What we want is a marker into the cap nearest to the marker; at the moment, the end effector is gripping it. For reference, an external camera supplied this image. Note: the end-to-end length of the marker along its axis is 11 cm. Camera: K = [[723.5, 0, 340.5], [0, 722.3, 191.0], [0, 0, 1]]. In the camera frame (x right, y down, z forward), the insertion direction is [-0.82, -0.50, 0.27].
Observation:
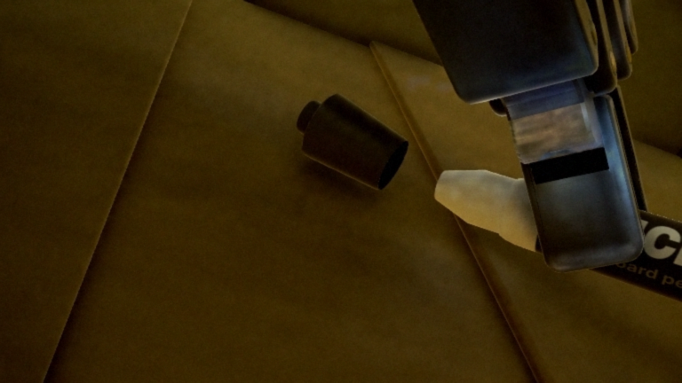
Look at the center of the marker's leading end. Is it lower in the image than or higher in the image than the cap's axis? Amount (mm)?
higher, 1.7 mm
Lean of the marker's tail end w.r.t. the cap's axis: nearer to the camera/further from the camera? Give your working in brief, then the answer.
If it were straight, the marker would be seen about 81° from end-on
It's seen about 74° from end-on
Its tail end leans 81 - 74 = 7° nearer to the camera, so its leading end points further from the camera
So: nearer
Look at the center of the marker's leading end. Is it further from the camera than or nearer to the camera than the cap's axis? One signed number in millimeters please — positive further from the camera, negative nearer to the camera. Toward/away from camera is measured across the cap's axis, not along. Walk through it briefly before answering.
Leading end at [440, 185], cap at [392, 165]
Gap along the axis ≈ 12.7 mm
Pushed straight in, it lands at [399, 161]
Its miss has a component of 4.8 px further from the camera
Scale that way ≈ 0.86 px/mm
Offset = 4.8 / 0.86 = 5.6 mm
So: 5.6
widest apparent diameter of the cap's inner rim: 56 px
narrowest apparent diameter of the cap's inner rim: 13 px
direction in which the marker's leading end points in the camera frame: [-0.87, -0.30, 0.40]
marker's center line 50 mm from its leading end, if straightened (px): [617, 286]
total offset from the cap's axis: 5.9 mm
